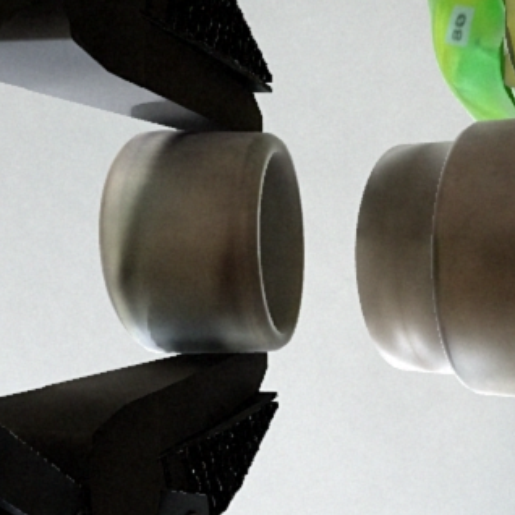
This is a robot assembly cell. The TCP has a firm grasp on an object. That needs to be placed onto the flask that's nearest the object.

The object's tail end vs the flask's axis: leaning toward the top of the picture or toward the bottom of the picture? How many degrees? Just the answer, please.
0°
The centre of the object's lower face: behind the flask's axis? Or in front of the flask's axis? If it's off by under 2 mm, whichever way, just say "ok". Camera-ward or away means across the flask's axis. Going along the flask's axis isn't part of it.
behind
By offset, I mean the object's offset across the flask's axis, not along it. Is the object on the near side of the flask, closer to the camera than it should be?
No
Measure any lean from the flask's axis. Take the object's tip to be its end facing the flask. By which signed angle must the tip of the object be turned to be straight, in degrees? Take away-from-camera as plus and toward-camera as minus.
-25°
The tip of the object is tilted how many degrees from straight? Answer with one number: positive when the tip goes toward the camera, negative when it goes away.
-25°
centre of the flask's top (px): (412,259)
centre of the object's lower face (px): (284,243)
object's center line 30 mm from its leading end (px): (175,243)
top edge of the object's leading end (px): (281,135)
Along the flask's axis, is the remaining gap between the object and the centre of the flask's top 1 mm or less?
no
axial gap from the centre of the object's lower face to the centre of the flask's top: 47.2 mm
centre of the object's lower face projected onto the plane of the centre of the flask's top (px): (433,242)
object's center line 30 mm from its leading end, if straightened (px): (202,244)
